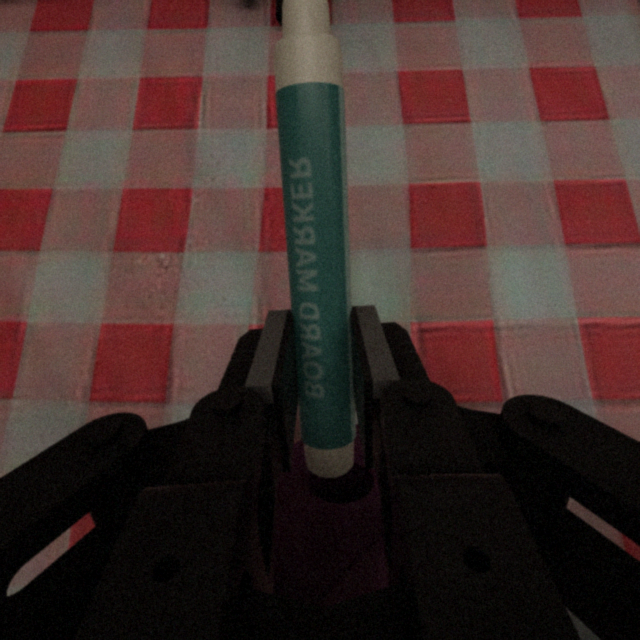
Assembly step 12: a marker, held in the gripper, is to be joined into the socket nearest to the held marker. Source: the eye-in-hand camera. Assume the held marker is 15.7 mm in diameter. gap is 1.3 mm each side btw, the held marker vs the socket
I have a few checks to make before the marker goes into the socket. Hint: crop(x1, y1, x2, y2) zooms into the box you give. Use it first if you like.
crop(160, 270, 450, 560)
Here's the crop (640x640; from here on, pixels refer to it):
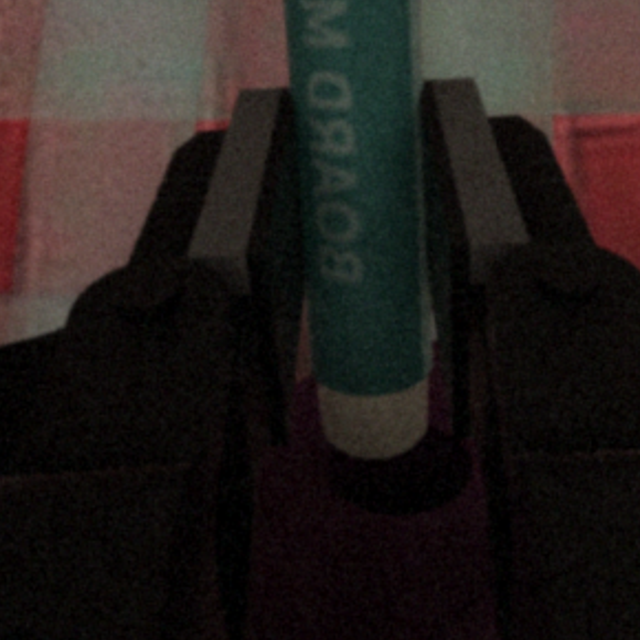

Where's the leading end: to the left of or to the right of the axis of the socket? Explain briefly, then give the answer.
Leading end at (375, 429), socket at (399, 464)
Gap along the axis ≈ 2.0 mm
Pushed straight in, it lands at (375, 443)
Its miss has a component of 22.5 px left
Scale that way ≈ 7.76 px/mm
Offset = 22.5 / 7.76 = 2.9 mm
Answer: Left

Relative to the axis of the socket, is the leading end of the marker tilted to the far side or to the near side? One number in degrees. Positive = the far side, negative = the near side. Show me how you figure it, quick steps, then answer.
If it were straight, the marker would be seen about 57° from end-on
It's seen about 56° from end-on
Its back end leans 57 - 56 = 1° to the near side, so its leading end points to the far side
Answer: 1

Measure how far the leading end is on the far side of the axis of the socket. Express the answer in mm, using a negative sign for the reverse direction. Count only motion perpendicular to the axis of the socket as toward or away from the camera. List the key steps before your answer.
Leading end at (375, 429), socket at (399, 464)
Gap along the axis ≈ 2.0 mm
Pushed straight in, it lands at (375, 443)
Its miss has a component of 22.6 px to the far side
Scale that way ≈ 4.75 px/mm
Offset = 22.6 / 4.75 = 4.8 mm
Answer: 4.8
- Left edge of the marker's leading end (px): (322, 431)
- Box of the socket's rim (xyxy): [326, 422, 473, 514]
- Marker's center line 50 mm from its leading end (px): (354, 54)
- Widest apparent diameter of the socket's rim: 147 px
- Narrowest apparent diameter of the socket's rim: 92 px
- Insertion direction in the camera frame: [0.05, 0.97, 0.23]
